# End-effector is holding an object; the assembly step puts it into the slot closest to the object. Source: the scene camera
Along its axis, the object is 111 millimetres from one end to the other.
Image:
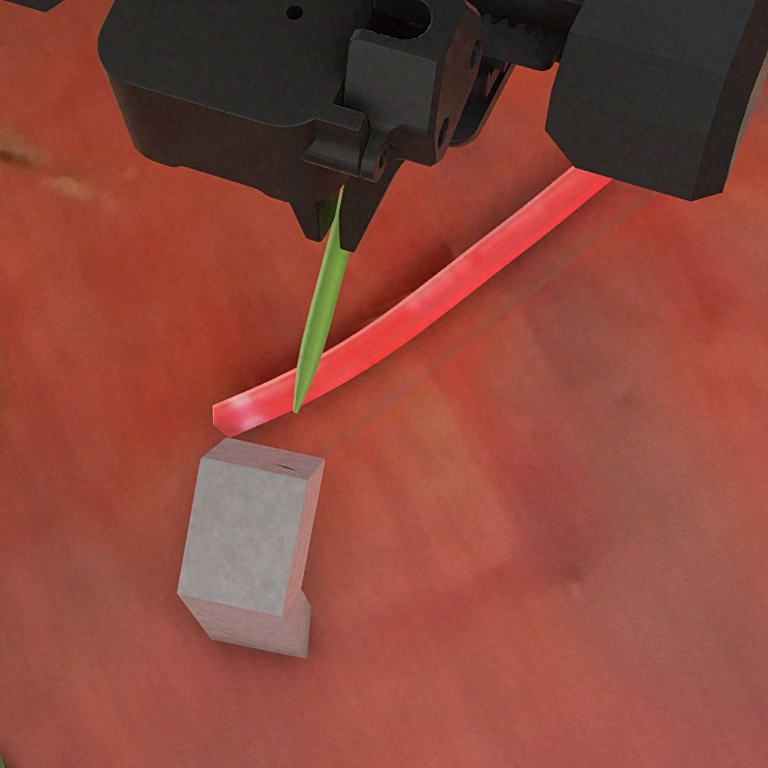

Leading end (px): (294, 413)
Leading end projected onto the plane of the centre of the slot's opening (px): (284, 469)
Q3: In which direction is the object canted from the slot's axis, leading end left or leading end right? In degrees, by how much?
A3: 4° left
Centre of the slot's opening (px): (286, 467)
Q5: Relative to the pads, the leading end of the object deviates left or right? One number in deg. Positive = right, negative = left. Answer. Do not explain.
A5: 0
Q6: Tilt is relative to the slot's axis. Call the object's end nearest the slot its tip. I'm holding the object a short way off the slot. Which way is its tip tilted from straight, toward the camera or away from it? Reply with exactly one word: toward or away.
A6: away
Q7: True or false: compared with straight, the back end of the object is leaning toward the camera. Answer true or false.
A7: true
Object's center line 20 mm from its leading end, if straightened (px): (308, 340)
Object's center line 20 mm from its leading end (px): (313, 342)
